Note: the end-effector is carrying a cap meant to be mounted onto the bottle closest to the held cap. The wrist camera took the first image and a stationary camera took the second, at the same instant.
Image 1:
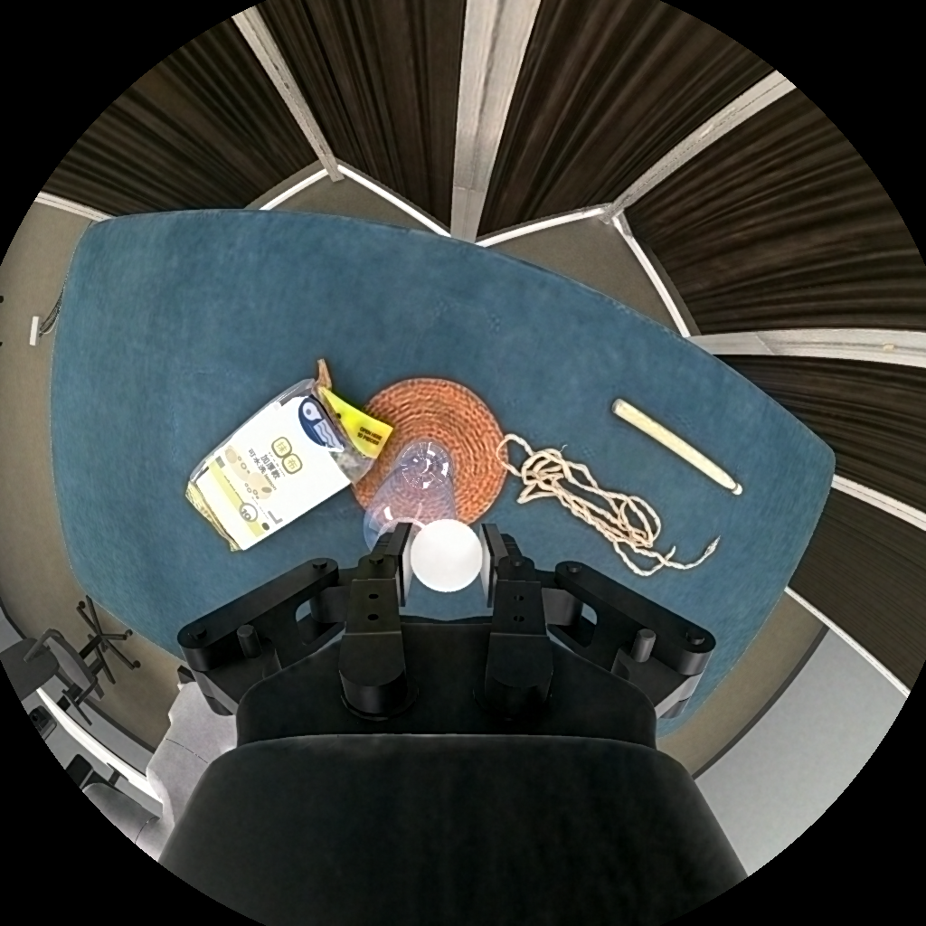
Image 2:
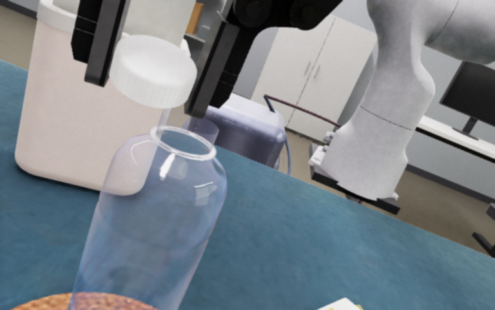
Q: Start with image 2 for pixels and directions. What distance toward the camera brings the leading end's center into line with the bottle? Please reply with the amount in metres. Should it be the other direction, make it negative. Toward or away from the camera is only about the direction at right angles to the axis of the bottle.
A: -0.0099

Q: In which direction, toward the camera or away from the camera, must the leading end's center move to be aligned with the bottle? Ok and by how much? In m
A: Away, 0.0099 m

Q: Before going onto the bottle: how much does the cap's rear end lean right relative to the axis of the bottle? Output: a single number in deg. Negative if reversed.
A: +2

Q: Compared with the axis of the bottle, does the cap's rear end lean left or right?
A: Right

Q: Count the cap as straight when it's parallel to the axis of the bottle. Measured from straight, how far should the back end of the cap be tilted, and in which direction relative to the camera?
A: 21°, away from the camera
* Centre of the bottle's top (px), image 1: (405, 544)
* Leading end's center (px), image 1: (446, 553)
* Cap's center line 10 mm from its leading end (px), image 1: (446, 557)
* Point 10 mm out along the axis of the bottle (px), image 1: (403, 553)
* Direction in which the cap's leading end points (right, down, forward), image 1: [-0.04, 0.10, 0.99]
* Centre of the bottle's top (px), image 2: (184, 140)
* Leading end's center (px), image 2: (150, 81)
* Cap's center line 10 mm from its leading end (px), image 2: (157, 60)
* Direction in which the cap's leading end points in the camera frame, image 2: [-0.42, 0.67, 0.61]
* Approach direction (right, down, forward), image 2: [-0.37, 0.87, 0.32]
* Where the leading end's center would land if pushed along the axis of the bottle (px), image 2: (134, 133)
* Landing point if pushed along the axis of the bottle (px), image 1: (446, 531)

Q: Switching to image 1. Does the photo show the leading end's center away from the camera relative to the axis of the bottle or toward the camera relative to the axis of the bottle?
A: Toward

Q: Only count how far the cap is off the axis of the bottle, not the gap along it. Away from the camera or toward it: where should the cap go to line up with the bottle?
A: Away from it
